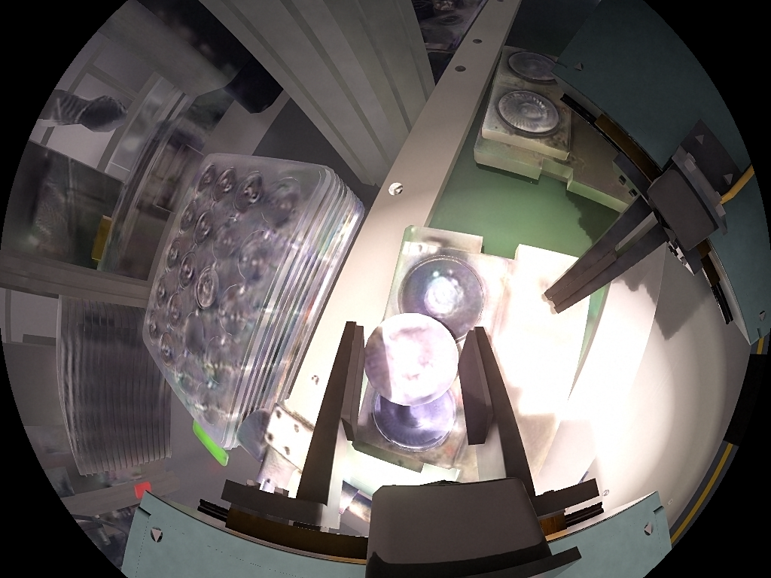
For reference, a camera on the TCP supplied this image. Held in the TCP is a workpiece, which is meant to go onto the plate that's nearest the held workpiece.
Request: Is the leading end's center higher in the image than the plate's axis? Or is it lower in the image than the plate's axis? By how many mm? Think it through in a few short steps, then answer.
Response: Leading end at (411, 358), plate at (429, 358)
Gap along the axis ≈ 22.6 mm
Pushed straight on, it lands at (420, 353)
Its miss has a component of 4.8 px toward the top of the picture
Scale that way ≈ 1.8 px/mm
Offset = 4.8 / 1.8 = 2.7 mm
=> Higher, 2.7 mm

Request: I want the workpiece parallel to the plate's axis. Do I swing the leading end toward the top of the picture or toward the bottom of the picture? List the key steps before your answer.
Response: Leading end at (411, 358)
10 mm back along its center line: (413, 353)
If it were straight, that would be at (406, 360)
The difference has a component of 6.8 px toward the top of the picture
At about 2.28 px/mm, that's 6.8 / 2.28 = 3.0 mm
Its back end leans asin(3.0 / 10) = 17° that way, so its leading end points toward the bottom of the picture
=> Up

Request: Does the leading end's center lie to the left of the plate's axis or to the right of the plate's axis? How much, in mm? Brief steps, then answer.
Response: Leading end at (411, 358), plate at (429, 358)
Gap along the axis ≈ 22.6 mm
Pushed straight on, it lands at (420, 353)
Its miss has a component of 8.7 px to the left
Scale that way ≈ 1.8 px/mm
Offset = 8.7 / 1.8 = 4.8 mm
=> Left, 4.8 mm

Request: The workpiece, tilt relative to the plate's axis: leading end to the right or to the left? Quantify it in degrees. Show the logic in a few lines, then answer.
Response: Leading end at (411, 358)
10 mm back along its center line: (413, 353)
If it were straight, that would be at (406, 360)
The difference has a component of 6.4 px to the right
At about 2.26 px/mm, that's 6.4 / 2.26 = 2.8 mm
Its back end leans asin(2.8 / 10) = 16° that way, so its leading end points to the left
=> Left, 16°
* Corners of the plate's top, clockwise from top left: (401, 239), (508, 259), (451, 471), (352, 438)
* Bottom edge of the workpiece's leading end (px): (412, 406)
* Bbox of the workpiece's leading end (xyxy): [363, 313, 458, 405]
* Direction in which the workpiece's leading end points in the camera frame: [0.01, 0.44, 0.90]
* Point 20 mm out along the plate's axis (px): (422, 363)
